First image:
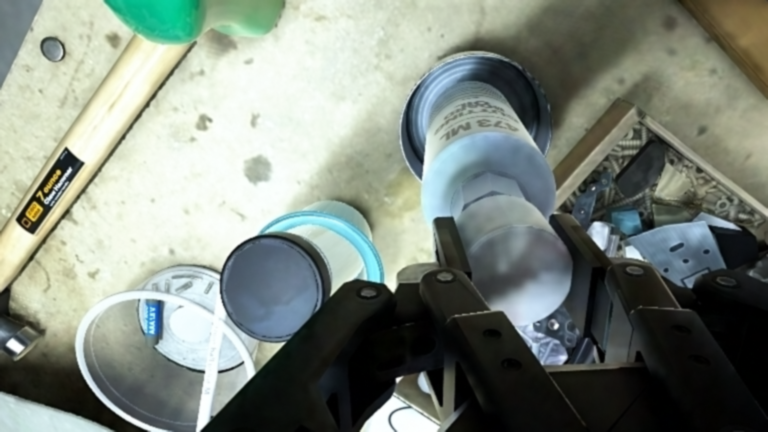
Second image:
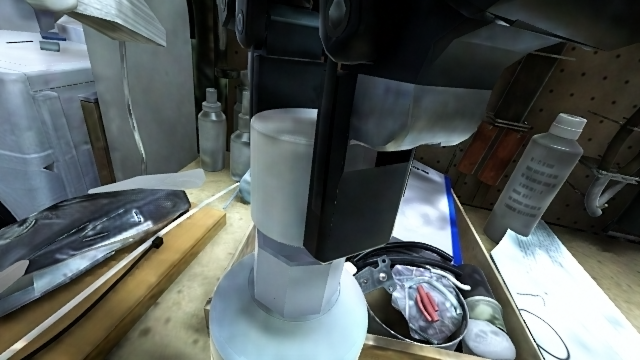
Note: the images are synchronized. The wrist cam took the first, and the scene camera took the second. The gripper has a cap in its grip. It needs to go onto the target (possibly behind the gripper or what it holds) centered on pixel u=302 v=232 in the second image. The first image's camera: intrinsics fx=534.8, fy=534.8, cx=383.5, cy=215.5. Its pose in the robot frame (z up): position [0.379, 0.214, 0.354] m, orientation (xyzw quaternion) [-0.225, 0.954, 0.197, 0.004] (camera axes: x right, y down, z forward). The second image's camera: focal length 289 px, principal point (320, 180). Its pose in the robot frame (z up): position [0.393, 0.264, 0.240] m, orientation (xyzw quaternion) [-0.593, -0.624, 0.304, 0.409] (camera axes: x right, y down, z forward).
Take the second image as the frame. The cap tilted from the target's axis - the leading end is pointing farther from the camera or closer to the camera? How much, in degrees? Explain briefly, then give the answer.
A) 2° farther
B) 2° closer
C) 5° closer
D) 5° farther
Leading end at (310, 212)
10 mm back along its center line: (313, 179)
If it were straight, that would be at (315, 181)
The difference has a component of 1.5 px farther from the camera
At about 1.85 px/mm, that's 1.5 / 1.85 = 0.8 mm
Its tail end leans asin(0.8 / 10) = 5° that way, so its leading end points closer to the camera
Answer: C
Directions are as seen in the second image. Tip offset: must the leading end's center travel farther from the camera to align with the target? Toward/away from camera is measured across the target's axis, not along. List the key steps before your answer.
The second image: leading end at (310, 212), target at (302, 232)
The first image: leading end at (498, 241), target at (495, 228)
Let g be the gap along the axis, d the offset away from the second image's camera, and s the offset to the right in the second image
s ≈ 1.3 mm
In the second image it looks 5.6 mm out along the axis: 0.77 g + 0.63 d - 0.01 s = 5.6
In the first image it looks 0.1 mm across the axis (right is positive): 0.68 d - 0.74 s = 0.1
Solving: g = 6.0 mm, d = 1.6 mm
Answer: No
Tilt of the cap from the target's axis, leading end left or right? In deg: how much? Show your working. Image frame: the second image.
Leading end at (310, 212)
10 mm back along its center line: (313, 179)
If it were straight, that would be at (315, 181)
The difference has a component of 2.2 px left
At about 3.82 px/mm, that's 2.2 / 3.82 = 0.6 mm
Its tail end leans asin(0.6 / 10) = 3° that way, so its leading end points right
Answer: 3° right
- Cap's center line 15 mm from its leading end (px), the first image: (508, 262)
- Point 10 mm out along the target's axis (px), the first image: (498, 241)
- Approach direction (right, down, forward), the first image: [0.10, -0.37, 0.92]
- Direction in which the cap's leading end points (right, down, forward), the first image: [0.00, -0.37, 0.93]
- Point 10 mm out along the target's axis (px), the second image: (307, 203)
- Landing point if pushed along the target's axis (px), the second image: (307, 229)
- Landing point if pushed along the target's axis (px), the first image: (496, 234)
